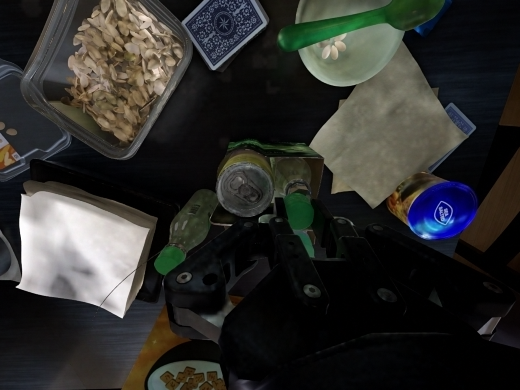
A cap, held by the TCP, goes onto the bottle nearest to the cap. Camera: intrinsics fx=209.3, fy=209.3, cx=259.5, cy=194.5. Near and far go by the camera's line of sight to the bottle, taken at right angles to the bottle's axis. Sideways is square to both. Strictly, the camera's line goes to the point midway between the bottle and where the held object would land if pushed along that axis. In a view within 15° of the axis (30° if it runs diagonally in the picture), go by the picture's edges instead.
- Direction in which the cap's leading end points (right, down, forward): [0.00, -0.38, 0.93]
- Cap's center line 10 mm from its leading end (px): (296, 211)
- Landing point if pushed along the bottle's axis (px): (293, 201)
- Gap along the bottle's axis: 9.7 mm
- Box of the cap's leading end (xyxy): [279, 192, 309, 219]

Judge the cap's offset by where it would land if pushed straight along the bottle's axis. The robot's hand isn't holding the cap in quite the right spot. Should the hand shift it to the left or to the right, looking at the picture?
It should shift it to the right.

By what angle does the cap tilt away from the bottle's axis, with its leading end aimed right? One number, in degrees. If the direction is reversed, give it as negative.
-0.3
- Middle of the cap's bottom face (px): (294, 206)
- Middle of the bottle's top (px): (300, 199)
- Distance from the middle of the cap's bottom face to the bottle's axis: 7.0 mm
